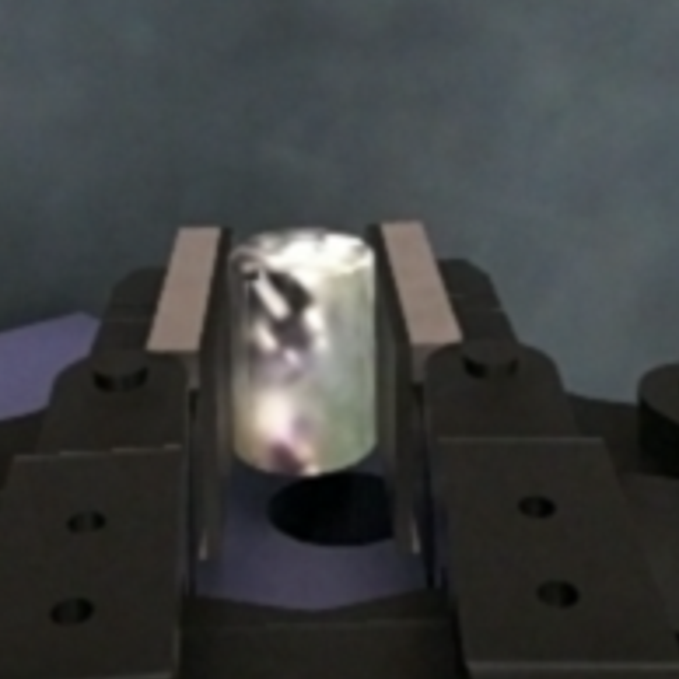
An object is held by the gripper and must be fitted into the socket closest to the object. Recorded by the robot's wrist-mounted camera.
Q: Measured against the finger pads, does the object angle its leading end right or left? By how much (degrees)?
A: 0°
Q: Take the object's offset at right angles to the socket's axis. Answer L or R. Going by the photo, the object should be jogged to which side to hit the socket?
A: R
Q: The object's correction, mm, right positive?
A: 5 mm
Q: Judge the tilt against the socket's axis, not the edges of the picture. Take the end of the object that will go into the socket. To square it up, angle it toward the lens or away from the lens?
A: Toward the lens
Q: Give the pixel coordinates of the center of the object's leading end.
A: (304, 439)
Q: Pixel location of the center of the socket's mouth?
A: (344, 507)
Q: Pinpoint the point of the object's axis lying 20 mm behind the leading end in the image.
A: (302, 275)
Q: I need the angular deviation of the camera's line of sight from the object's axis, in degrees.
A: 63°
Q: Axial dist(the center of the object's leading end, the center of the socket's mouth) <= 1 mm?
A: No
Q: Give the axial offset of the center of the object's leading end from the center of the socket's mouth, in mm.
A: 8 mm
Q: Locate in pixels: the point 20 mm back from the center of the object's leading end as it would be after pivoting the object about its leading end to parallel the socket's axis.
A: (302, 272)
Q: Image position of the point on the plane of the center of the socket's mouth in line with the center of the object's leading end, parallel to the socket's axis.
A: (305, 508)
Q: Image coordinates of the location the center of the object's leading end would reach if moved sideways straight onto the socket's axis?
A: (344, 439)
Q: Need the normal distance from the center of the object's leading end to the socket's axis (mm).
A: 5 mm
